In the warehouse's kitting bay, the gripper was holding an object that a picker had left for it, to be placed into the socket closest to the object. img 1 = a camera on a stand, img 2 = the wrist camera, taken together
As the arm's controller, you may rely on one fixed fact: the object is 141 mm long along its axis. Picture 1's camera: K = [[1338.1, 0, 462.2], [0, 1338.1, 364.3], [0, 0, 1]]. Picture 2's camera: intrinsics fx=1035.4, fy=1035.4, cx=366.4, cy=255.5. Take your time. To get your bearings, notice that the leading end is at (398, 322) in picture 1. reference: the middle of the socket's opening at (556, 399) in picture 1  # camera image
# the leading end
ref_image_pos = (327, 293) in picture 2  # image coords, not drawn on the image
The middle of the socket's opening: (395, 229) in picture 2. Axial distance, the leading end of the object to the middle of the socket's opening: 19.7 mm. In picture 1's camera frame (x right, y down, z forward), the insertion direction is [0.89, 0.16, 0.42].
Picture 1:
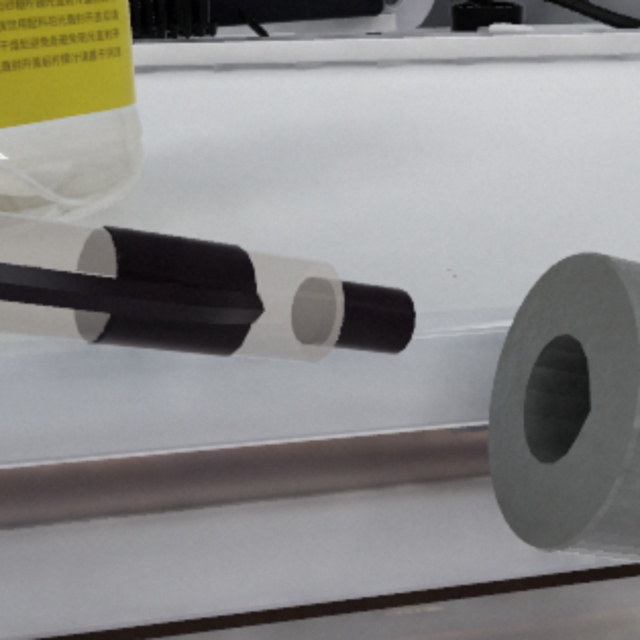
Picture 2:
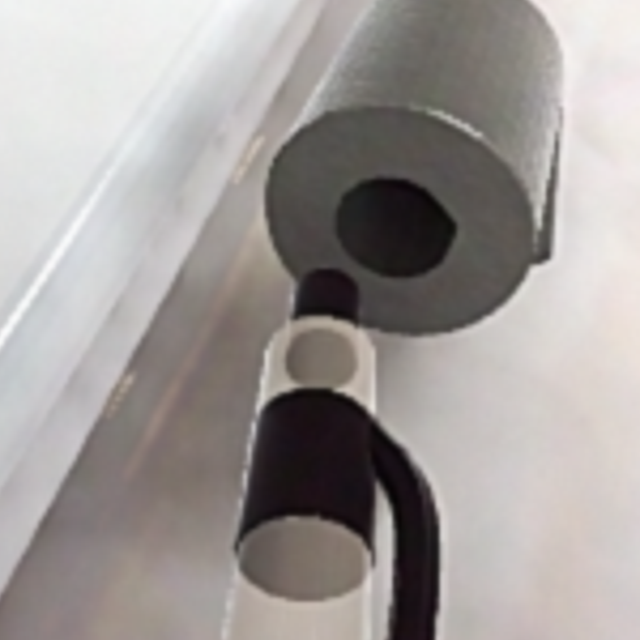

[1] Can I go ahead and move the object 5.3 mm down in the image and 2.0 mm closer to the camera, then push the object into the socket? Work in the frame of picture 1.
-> Not yet. Tilt the object's rear end 3 deg up in the image and 11 deg farther from the camera, pivoting on its leading end. Then make that move, and push it straight in.
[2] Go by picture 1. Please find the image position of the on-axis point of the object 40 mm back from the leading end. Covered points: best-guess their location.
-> (28, 276)
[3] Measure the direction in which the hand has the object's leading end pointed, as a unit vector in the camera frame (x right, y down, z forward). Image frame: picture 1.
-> [0.81, 0.08, 0.59]
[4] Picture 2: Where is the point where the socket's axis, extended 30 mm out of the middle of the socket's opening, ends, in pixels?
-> (333, 396)
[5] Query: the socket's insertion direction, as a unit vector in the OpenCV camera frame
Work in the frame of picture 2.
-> [0.23, -0.57, 0.79]
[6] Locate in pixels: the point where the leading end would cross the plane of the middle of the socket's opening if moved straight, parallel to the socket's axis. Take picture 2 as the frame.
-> (369, 194)
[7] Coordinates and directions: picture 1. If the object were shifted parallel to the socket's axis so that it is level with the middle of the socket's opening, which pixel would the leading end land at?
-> (556, 352)
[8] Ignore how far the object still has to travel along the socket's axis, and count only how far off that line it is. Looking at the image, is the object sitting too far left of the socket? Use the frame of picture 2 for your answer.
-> Yes
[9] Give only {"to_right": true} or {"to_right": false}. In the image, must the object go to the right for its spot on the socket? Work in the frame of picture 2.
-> {"to_right": true}
